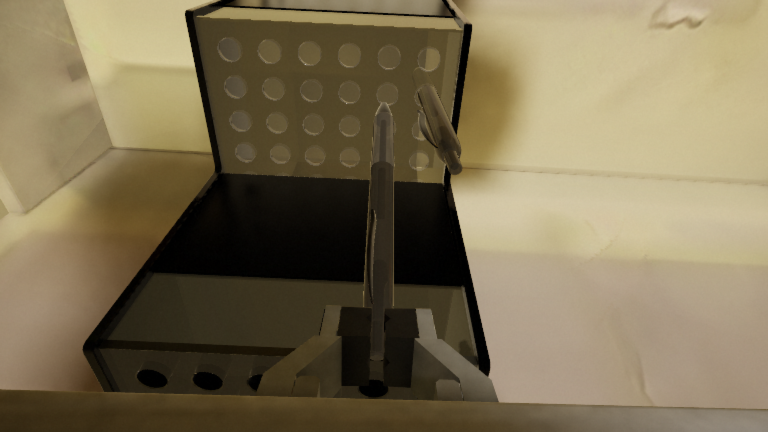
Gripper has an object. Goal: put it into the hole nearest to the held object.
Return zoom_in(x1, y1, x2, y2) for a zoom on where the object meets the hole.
zoom_in(330, 60, 430, 160)
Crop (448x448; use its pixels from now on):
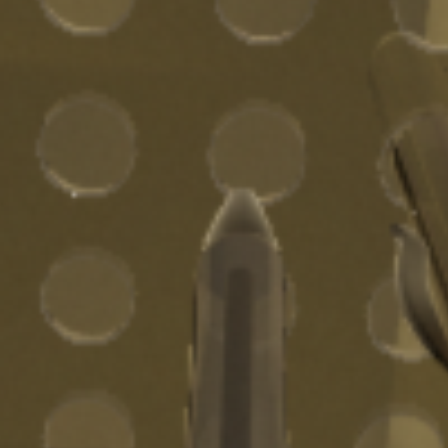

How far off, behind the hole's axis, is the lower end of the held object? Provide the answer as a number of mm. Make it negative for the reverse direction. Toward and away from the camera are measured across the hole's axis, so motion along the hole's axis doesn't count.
4.1

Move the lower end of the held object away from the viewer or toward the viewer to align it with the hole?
Toward

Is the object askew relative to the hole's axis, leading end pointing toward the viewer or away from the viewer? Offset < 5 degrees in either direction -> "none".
Toward

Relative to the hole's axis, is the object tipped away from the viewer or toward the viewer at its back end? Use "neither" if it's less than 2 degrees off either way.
Away

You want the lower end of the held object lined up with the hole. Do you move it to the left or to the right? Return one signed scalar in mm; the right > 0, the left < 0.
1.4

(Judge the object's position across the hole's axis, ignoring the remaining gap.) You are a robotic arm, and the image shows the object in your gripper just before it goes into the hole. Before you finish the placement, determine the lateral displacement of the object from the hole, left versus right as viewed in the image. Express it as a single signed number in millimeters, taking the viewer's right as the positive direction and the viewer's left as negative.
-1.4 mm

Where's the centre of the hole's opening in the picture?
(257, 157)

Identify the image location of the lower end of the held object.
(242, 197)

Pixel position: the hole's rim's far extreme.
(254, 202)

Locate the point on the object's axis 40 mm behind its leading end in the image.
(236, 402)

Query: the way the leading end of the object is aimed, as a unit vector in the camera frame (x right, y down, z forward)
[0.02, -0.72, 0.69]

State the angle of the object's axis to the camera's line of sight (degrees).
31 degrees

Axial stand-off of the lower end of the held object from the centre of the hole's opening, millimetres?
2.6 mm

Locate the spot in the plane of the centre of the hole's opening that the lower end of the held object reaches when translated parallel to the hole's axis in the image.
(243, 190)

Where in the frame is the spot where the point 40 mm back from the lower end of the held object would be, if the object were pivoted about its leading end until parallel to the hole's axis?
(232, 333)

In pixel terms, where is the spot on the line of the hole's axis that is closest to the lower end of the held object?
(256, 165)
